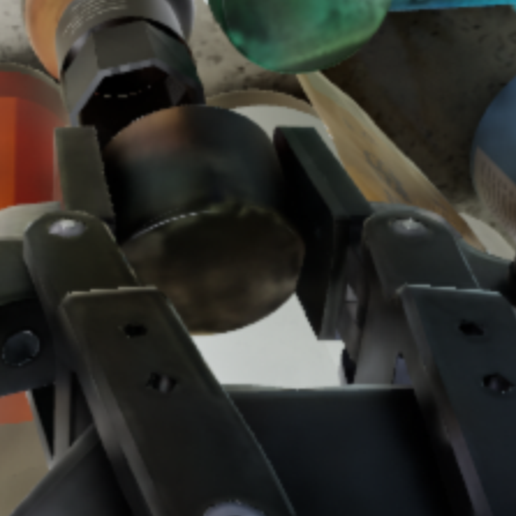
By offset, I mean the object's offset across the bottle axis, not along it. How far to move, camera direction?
6 mm toward the camera.
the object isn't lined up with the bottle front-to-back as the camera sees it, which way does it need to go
forward, toward the camera
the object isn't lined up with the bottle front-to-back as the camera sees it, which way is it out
back, away from the camera
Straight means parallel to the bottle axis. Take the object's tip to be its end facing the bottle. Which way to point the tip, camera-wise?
Away from the camera.
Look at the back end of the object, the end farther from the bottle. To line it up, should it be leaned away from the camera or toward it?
Toward it
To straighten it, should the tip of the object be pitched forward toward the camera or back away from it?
The tip should be pitched back away from the camera.
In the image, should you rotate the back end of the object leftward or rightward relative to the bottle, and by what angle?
Rightward, 4°
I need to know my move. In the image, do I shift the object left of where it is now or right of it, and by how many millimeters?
Left of it, 5 mm
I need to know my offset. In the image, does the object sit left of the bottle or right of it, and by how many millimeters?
Right of it, 5 mm
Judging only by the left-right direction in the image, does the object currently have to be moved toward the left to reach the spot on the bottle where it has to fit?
Yes
